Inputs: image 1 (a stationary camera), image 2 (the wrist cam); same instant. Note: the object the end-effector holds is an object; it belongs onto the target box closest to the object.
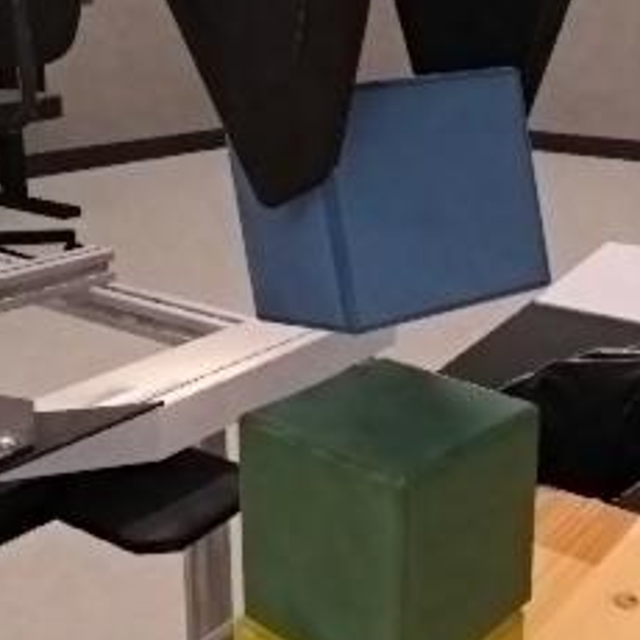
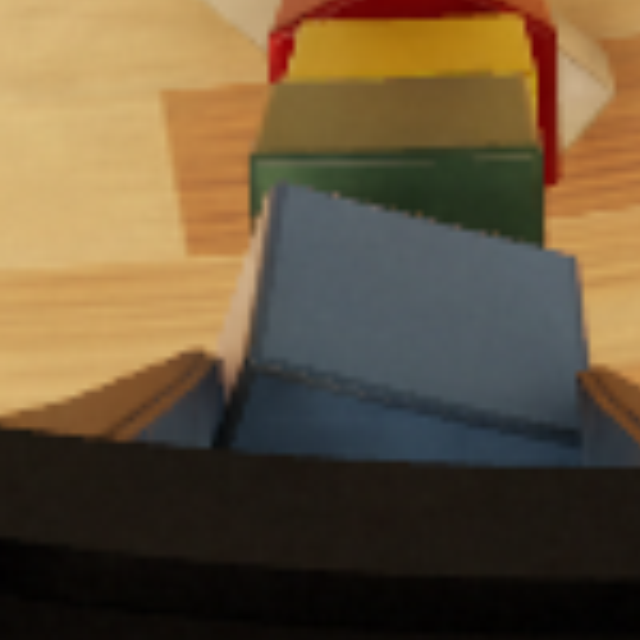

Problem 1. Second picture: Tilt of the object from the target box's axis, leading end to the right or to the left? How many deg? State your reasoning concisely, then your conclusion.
Leading end at [380, 340]
10 mm back along its center line: [377, 406]
If it were straight, that would be at [378, 383]
The difference has a component of 0.0 px to the right
At about 11.53 px/mm, that's 0.0 / 11.53 = 0.0 mm
Its back end leans asin(0.0 / 10) = 0° that way
Final answer: 0 deg
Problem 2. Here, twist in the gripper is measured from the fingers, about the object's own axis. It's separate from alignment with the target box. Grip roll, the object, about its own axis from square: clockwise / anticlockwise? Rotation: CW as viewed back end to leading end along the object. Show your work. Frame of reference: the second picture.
Across its leading end, its midline runs from [229, 300] to [528, 375]
Square in the fingers, that would run from [224, 330] to [536, 346]
So it's rolled about 15° clockwise
Final answer: clockwise
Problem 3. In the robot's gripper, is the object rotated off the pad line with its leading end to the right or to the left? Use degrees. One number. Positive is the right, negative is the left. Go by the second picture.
0
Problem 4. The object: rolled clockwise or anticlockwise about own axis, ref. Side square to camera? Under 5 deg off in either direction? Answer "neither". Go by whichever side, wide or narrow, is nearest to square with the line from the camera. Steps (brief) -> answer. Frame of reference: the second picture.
Across its leading end, its midline runs from [229, 300] to [528, 375]
Square to the camera, that would run from [224, 329] to [536, 346]
So it's rolled about 14° clockwise
Final answer: clockwise
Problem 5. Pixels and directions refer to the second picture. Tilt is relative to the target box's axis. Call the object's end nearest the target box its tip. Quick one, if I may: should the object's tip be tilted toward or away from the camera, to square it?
Away
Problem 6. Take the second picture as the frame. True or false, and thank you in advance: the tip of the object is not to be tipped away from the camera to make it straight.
False
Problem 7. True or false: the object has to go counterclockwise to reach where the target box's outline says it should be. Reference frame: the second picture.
True.
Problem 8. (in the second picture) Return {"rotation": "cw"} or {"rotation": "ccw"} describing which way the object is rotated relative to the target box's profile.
{"rotation": "cw"}
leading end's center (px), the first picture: [398, 305]
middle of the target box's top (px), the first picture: [392, 408]
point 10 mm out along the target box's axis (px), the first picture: [392, 336]
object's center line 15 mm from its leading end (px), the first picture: [379, 191]
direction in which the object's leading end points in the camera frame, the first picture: [0.16, 0.99, 0.05]
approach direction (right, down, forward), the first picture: [-0.01, 0.97, 0.22]
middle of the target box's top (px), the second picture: [399, 284]
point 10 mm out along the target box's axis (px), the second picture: [398, 321]
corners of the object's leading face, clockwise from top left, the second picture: [273, 173], [582, 252], [478, 486], [189, 416]
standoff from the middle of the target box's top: 13.7 mm
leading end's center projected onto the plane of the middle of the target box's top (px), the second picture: [383, 288]
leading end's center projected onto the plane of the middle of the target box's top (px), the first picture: [397, 403]
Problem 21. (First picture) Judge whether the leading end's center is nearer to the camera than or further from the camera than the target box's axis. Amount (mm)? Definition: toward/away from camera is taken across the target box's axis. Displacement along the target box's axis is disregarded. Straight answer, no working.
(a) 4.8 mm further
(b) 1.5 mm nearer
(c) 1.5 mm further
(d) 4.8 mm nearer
c
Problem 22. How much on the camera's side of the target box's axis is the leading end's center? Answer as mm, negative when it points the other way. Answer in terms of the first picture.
-1.5
